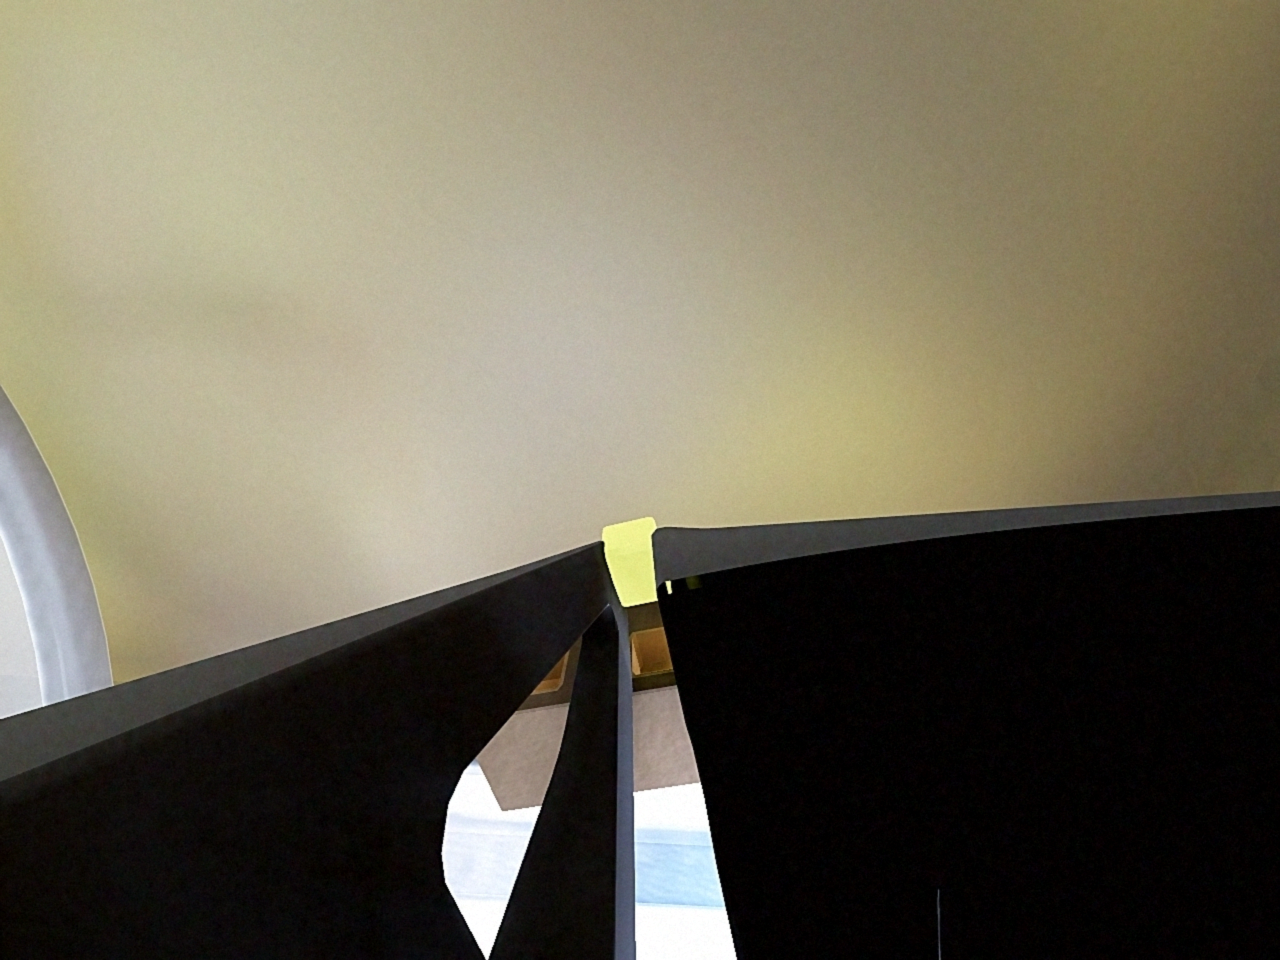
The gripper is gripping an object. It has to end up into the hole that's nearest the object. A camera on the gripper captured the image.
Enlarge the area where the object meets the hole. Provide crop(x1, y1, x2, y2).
crop(490, 420, 770, 700)
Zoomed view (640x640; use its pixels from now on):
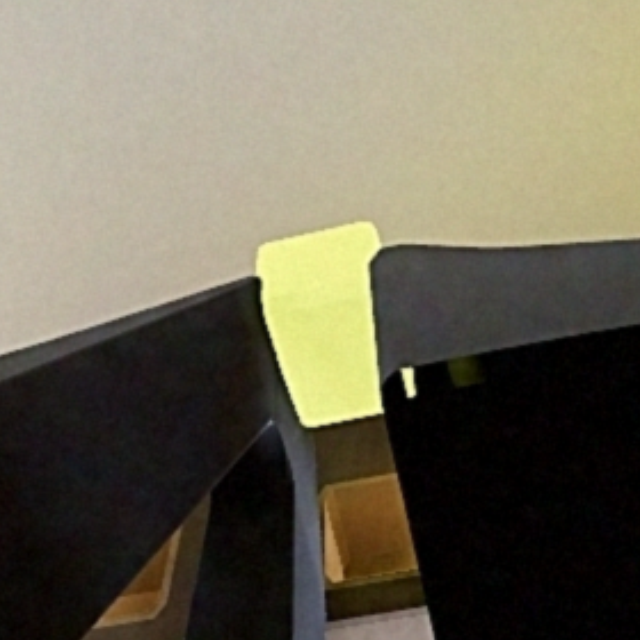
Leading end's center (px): [357, 384]
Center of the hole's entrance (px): [391, 523]
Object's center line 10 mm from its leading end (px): [326, 297]
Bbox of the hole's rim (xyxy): [324, 468, 468, 584]
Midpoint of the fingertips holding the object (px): [344, 330]
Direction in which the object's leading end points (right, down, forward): [0.26, 0.83, 0.50]
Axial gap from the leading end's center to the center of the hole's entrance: 11.4 mm
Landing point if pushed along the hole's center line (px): [381, 489]
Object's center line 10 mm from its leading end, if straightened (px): [334, 284]
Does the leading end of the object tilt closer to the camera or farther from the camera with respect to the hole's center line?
Farther
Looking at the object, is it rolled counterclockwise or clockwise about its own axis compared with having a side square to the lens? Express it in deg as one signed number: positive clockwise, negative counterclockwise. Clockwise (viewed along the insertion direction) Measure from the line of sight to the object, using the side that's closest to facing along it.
12.7
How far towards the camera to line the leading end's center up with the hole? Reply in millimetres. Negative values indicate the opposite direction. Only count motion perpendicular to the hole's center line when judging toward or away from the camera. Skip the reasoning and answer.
4.3
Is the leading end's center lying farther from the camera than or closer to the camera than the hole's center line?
Farther
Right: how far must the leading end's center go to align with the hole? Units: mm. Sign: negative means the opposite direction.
0.2
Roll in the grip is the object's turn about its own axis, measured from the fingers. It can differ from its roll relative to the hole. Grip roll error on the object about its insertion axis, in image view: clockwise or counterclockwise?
clockwise
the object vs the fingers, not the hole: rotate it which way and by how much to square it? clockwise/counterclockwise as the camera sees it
counterclockwise, 2.4°
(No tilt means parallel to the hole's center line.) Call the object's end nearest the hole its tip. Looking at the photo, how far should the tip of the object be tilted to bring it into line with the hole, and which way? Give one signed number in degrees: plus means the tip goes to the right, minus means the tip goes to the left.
-4.9°
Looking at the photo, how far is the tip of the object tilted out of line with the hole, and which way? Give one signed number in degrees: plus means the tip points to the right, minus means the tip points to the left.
4.9°
